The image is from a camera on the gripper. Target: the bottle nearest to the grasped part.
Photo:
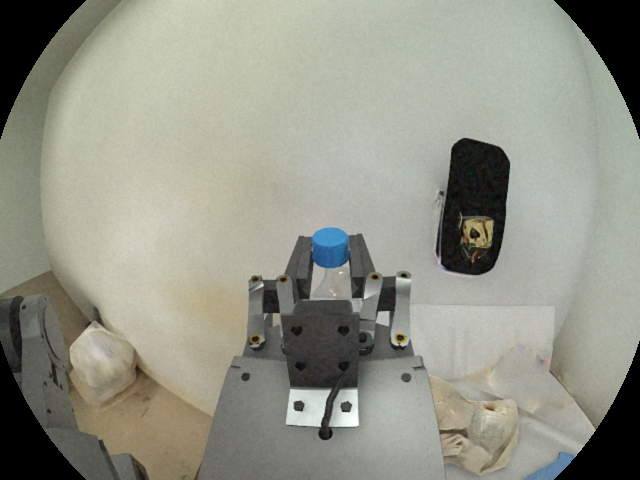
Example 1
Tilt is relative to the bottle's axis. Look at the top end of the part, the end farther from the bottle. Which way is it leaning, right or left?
Left

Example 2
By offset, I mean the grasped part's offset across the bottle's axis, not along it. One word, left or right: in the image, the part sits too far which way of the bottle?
left

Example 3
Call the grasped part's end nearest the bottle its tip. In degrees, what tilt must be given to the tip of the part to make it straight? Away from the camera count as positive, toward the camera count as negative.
-22°

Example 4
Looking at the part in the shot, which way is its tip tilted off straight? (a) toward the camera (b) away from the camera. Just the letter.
b
